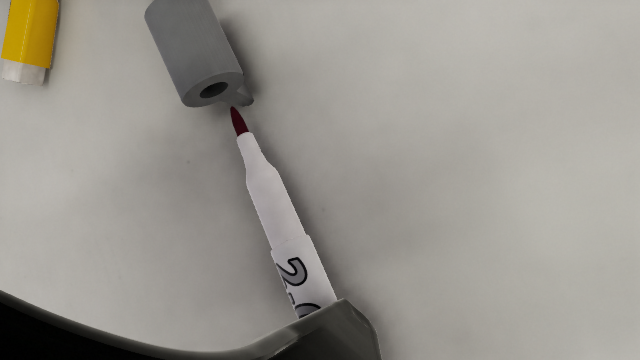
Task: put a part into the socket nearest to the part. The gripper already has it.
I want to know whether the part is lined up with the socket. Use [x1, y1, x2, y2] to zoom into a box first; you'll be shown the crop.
[140, 40, 310, 210]
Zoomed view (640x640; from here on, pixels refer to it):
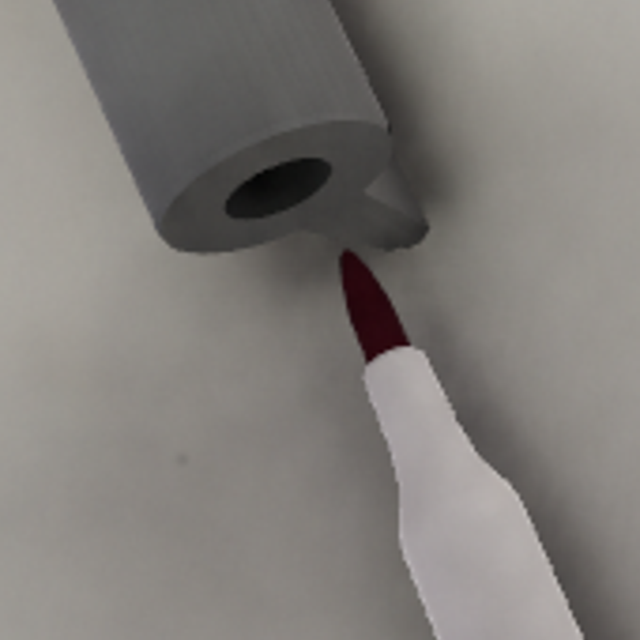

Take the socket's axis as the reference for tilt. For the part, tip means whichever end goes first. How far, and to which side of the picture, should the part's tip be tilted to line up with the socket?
1.9° to the left

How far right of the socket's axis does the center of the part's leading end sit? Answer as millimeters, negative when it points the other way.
2.4

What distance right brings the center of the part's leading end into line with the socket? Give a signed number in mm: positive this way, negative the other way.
-2.4

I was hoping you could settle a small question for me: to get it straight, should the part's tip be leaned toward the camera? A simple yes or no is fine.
Yes

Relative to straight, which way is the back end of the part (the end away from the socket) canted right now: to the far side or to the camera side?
Camera side

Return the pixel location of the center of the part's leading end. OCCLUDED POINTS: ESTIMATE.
x=344, y=250

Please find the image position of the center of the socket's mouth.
x=278, y=189

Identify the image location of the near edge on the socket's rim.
x=268, y=168

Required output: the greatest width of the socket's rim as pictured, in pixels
116 px

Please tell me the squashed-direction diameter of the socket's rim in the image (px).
45 px

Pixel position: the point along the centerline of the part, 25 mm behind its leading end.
x=477, y=563

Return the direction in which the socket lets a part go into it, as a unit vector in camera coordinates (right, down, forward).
[-0.43, -0.88, 0.18]

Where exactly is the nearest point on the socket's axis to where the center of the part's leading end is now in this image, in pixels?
x=312, y=261

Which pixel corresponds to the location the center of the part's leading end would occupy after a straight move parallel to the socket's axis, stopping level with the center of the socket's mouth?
x=311, y=178
